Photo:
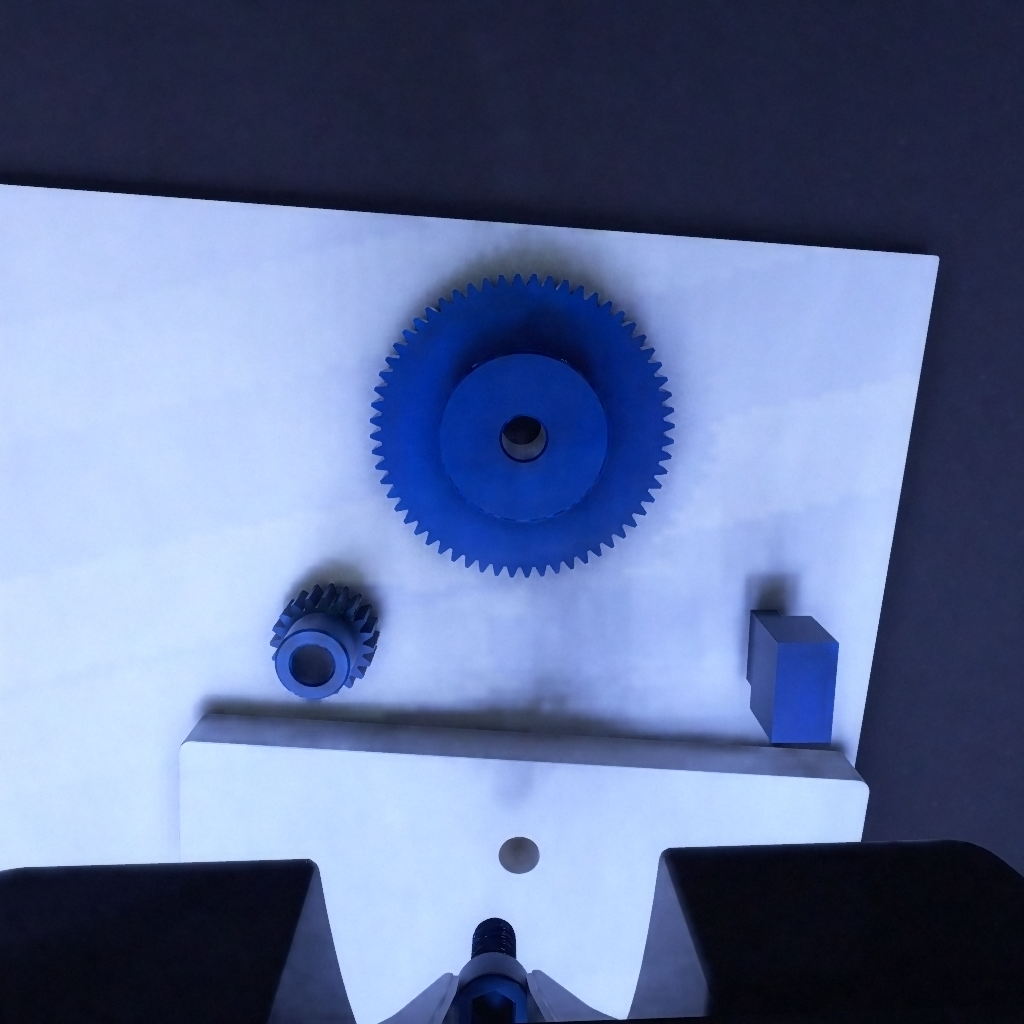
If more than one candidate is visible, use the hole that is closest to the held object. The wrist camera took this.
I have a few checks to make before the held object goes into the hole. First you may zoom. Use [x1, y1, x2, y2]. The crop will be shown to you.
[320, 674, 670, 1024]
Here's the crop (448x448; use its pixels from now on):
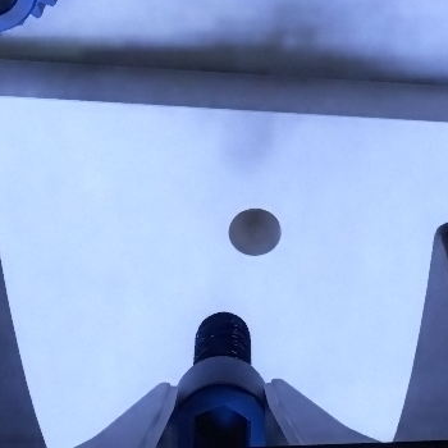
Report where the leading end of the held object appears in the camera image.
[223, 338]
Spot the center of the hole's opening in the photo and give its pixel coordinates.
[255, 232]
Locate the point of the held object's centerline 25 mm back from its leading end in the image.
[221, 423]
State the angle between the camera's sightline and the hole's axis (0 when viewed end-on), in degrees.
33.3°
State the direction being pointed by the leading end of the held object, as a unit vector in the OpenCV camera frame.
[-0.01, 0.05, 1.00]
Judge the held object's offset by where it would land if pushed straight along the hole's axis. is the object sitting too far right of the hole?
no
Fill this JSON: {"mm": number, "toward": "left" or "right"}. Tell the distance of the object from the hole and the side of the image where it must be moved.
{"mm": 5.3, "toward": "right"}
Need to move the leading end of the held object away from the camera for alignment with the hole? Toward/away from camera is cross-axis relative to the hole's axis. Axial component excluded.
yes
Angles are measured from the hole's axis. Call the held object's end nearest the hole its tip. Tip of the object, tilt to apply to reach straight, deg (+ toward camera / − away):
15.2°
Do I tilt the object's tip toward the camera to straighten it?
Yes.
